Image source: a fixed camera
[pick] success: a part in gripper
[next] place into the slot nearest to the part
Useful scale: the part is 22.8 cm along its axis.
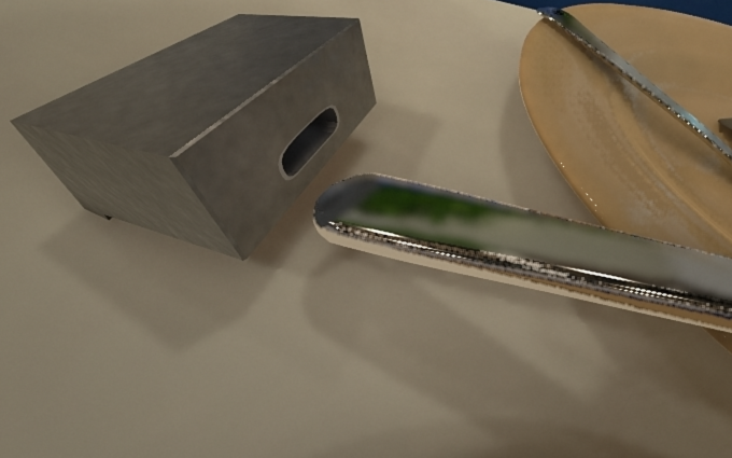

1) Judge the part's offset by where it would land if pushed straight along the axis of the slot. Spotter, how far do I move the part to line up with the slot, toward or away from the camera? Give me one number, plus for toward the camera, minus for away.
-1.7 mm
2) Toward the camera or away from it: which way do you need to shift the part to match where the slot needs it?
Away
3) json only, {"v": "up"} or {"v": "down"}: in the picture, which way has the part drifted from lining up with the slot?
{"v": "down"}
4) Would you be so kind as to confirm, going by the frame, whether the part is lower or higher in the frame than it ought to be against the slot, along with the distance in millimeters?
Lower, 11.8 mm
